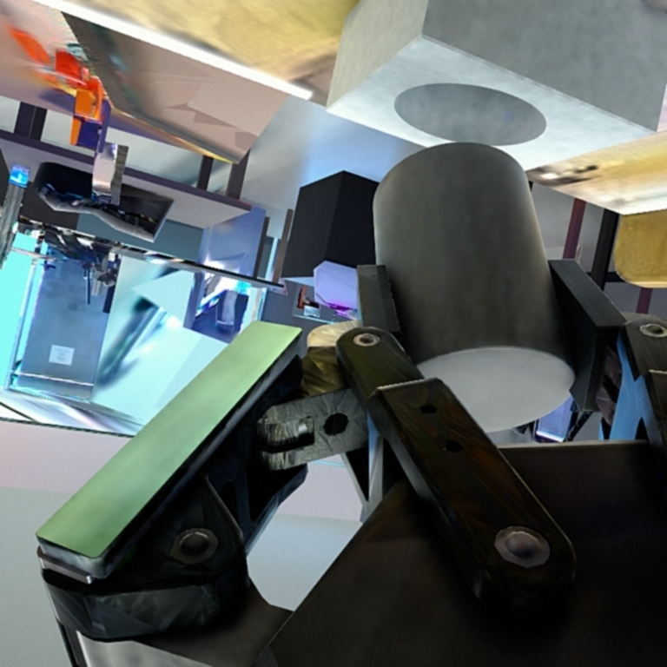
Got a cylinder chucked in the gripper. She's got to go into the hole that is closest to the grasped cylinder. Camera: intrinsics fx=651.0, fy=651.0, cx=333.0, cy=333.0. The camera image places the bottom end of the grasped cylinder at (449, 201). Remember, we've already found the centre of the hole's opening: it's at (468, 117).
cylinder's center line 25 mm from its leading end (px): (459, 271)
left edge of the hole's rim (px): (394, 105)
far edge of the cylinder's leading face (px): (449, 250)
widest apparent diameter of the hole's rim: 153 px
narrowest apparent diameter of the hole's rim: 59 px
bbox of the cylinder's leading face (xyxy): [373, 140, 528, 251]
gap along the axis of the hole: 26.2 mm
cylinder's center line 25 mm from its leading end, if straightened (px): (431, 288)
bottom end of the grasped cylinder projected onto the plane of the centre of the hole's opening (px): (468, 110)

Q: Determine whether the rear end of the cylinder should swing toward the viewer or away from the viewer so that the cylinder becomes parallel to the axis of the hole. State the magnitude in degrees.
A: 31 degrees away

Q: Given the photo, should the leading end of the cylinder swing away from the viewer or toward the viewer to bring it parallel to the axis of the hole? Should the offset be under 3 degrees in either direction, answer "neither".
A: toward

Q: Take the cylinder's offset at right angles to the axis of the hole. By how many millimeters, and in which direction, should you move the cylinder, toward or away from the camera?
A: 5.0 mm away from the camera

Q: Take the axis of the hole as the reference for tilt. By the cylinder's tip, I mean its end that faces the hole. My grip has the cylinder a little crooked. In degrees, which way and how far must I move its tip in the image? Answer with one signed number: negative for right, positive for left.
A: -15°

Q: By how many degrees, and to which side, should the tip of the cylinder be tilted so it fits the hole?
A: 15° to the right
